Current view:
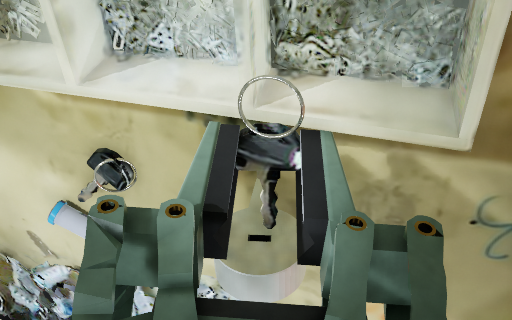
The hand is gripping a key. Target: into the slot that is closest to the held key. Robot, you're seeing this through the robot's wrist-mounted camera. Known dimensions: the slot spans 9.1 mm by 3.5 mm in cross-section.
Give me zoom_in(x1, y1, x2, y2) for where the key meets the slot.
zoom_in(210, 160, 310, 260)
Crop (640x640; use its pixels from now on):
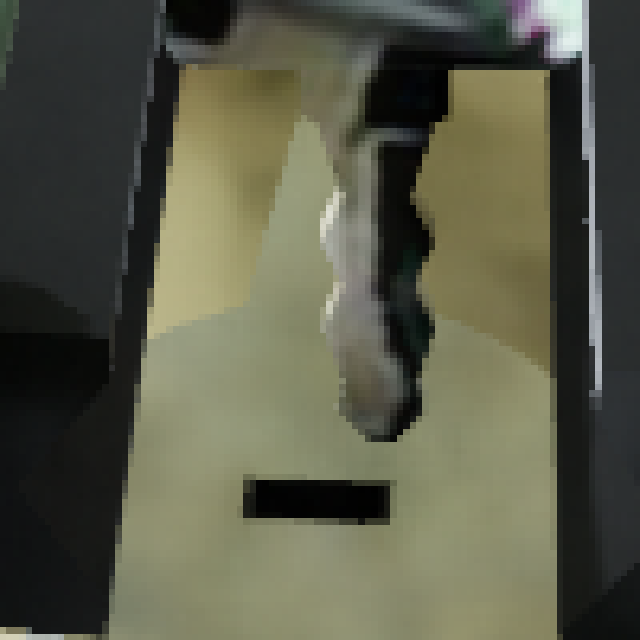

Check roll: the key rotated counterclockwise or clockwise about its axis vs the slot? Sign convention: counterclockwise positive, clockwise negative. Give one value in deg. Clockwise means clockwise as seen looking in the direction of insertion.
1

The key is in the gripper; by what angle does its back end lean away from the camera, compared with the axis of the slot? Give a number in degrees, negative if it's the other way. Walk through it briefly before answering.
Leading end at (382, 431)
30 mm back along its center line: (375, 106)
If it were straight, that would be at (379, 97)
The difference has a component of 9.1 px toward the camera
At about 9.72 px/mm, that's 9.1 / 9.72 = 0.9 mm
Its back end leans asin(0.9 / 30) = 2° that way, so its leading end points away from the camera
So: -2

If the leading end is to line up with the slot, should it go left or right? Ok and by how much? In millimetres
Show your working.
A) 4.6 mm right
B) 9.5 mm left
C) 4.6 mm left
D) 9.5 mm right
Leading end at (382, 431), slot at (317, 500)
Gap along the axis ≈ 4.3 mm
Pushed straight in, it lands at (382, 474)
Its miss has a component of 65.4 px right
Scale that way ≈ 14.13 px/mm
Offset = 65.4 / 14.13 = 4.6 mm
So: C

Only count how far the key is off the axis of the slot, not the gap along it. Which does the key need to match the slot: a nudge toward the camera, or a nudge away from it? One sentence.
It needs a nudge toward the camera.

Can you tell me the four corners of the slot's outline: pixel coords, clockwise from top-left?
(255, 480), (383, 484), (381, 520), (251, 516)

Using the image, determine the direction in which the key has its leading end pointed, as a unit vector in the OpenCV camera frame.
[0.03, 0.78, 0.62]

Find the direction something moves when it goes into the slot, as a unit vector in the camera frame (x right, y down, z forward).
[0.02, 0.80, 0.60]

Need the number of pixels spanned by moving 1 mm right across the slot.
14.2
